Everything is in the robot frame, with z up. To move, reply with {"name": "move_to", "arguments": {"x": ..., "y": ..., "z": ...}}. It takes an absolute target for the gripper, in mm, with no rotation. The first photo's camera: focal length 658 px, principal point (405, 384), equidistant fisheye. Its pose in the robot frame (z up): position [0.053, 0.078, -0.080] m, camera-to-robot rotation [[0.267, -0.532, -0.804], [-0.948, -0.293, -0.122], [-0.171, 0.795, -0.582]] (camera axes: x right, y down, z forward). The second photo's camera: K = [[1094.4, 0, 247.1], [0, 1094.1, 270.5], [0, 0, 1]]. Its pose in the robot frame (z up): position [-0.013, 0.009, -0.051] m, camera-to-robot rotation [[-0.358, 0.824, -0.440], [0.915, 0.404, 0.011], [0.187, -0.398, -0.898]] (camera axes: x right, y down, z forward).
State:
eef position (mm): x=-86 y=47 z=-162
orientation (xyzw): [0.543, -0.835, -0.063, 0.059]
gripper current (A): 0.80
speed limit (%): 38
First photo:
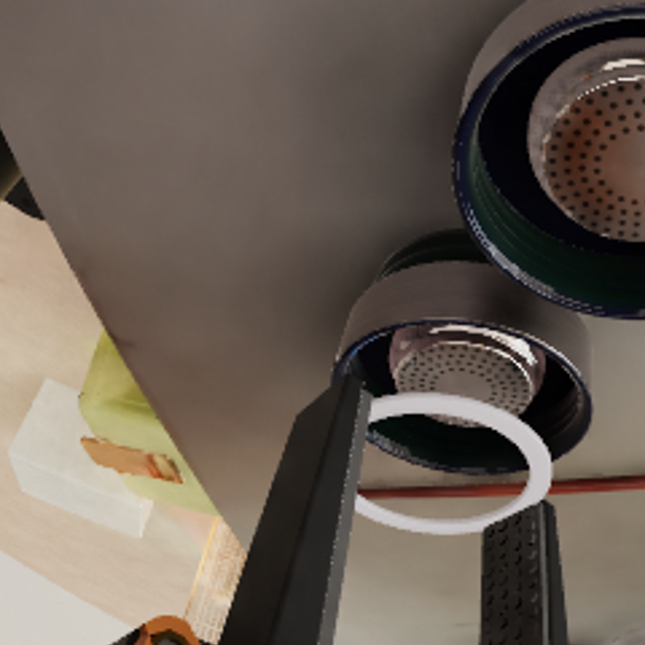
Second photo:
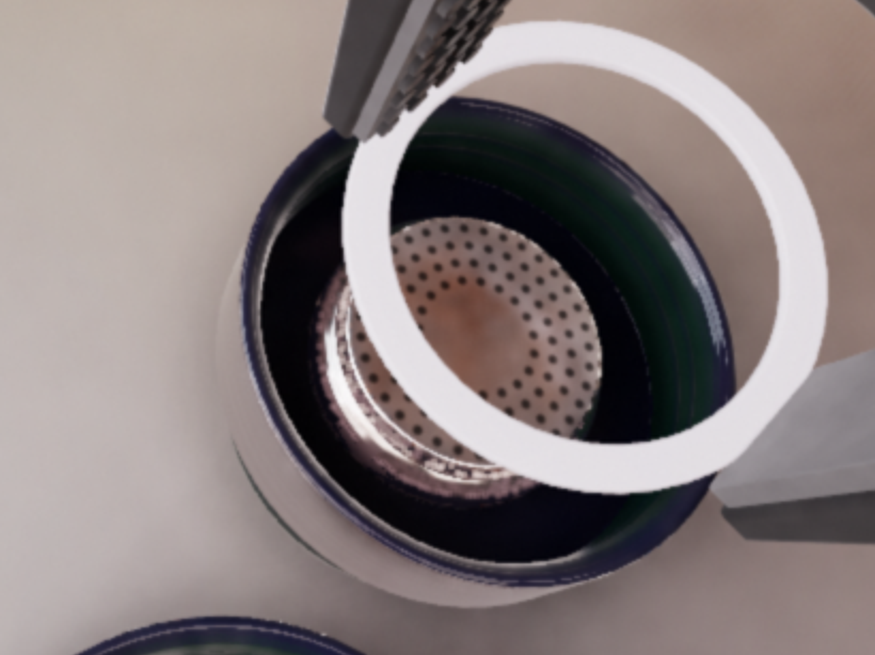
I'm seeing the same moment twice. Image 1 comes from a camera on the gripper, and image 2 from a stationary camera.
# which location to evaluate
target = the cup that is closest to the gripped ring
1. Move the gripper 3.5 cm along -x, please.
{"name": "move_to", "arguments": {"x": -121, "y": 47, "z": -162}}

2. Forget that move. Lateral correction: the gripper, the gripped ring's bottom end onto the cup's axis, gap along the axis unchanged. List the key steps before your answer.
Now at x=-86 y=47 z=-162
Move by x=5 y=-3 z=0
x: -86 + 5 = -81
y: 47 - 3 = 44
z: -162 + 0 = -162
So: {"name": "move_to", "arguments": {"x": -81, "y": 44, "z": -162}}
